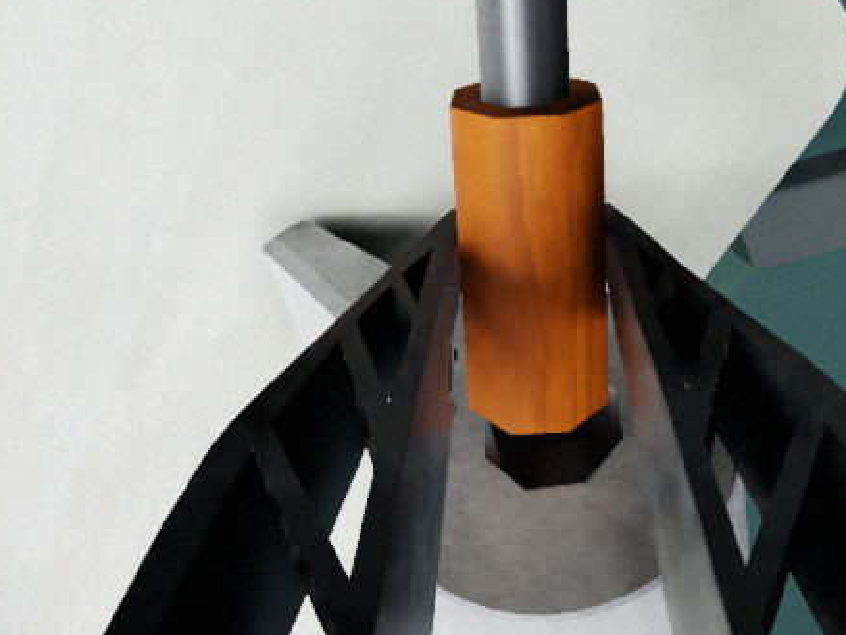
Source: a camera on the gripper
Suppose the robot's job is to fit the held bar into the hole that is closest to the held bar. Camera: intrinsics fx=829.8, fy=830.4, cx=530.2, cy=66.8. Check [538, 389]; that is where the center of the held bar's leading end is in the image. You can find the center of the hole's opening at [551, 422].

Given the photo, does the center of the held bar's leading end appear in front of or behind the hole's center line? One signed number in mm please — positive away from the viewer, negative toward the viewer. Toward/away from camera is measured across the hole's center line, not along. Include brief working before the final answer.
Leading end at [538, 389], hole at [551, 422]
Gap along the axis ≈ 15.1 mm
Pushed straight in, it lands at [556, 463]
Its miss has a component of 41.3 px toward the viewer
Scale that way ≈ 6.36 px/mm
Offset = 41.3 / 6.36 = 6.5 mm
=> -6.5
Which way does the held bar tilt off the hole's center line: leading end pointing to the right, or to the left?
left
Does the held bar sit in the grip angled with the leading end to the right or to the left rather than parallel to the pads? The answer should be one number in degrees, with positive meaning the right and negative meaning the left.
0
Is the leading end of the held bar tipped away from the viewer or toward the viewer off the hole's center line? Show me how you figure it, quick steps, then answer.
If it were straight, the held bar would be seen about 40° from end-on
It's seen about 54° from end-on
Its tail end leans 54 - 40 = 14° away from the viewer, so its leading end points toward the viewer
=> toward
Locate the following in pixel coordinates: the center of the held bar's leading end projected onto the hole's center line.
[534, 348]
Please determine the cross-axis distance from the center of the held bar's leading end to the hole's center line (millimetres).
6.5 mm
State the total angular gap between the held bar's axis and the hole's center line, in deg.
17 degrees
